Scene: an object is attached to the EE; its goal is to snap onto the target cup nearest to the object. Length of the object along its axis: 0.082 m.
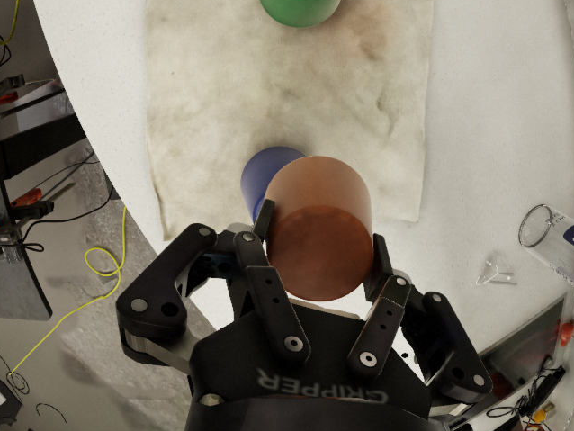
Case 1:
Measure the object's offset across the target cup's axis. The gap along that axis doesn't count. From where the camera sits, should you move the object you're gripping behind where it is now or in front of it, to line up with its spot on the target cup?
Behind
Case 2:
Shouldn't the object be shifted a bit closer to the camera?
No
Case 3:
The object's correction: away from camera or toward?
Away from the camera.
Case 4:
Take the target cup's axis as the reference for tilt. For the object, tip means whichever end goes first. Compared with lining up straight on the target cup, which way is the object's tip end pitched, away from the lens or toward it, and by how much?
Away from the lens, 8.5°
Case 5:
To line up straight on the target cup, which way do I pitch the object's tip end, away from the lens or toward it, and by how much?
Toward the lens, 8.5°
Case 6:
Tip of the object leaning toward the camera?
No
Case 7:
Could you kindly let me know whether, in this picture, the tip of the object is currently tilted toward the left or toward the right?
The tip is tilted toward the right.
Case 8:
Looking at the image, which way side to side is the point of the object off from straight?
Right
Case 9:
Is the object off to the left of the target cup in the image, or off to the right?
It's off to the right.
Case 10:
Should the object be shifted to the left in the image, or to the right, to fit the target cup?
It should be shifted to the left.
